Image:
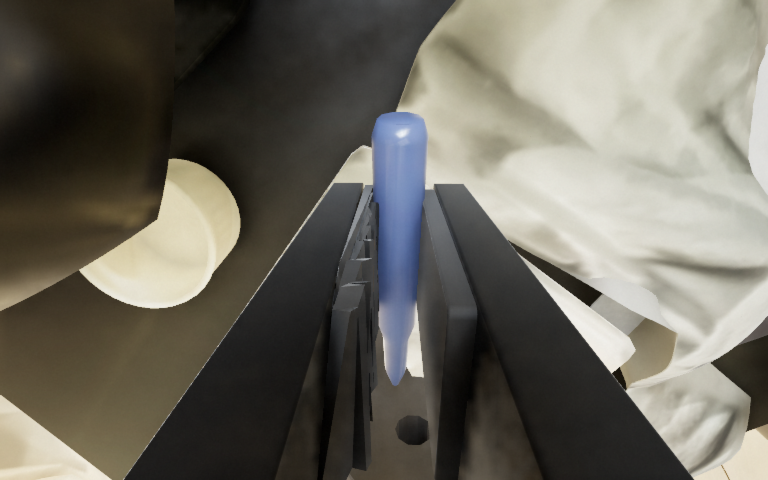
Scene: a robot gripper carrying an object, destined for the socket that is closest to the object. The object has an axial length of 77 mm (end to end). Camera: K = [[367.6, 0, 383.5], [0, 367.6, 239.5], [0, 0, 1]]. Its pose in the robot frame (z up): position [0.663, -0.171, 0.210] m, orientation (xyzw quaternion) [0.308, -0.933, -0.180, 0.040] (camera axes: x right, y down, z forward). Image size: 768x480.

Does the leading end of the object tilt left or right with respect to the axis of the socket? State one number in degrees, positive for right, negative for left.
-1.0

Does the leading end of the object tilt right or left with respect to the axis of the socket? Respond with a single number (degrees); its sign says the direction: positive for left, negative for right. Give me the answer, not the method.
1.0

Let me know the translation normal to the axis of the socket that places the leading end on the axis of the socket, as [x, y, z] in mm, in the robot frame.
[-4.8, -3.5, -3.0]

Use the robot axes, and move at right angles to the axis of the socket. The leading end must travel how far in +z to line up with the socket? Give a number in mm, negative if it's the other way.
-3.0

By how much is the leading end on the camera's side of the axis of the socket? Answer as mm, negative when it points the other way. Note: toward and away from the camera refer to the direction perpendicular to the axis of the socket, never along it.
3.2

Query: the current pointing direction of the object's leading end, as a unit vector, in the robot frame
[-0.57, 0.78, -0.26]

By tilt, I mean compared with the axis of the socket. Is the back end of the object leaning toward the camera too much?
Yes

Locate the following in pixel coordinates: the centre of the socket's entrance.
(413, 429)

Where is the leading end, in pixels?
(395, 382)

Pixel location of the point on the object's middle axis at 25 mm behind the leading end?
(396, 325)

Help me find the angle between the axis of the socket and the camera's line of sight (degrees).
41.7

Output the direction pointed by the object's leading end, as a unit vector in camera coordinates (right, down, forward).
[0.01, 0.81, 0.59]

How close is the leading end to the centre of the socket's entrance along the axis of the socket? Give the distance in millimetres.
21.6 mm

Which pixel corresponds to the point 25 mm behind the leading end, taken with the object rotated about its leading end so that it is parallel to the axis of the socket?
(395, 309)

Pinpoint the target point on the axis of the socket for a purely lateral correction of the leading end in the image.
(415, 375)

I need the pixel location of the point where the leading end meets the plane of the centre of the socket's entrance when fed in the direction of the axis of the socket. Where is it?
(395, 437)
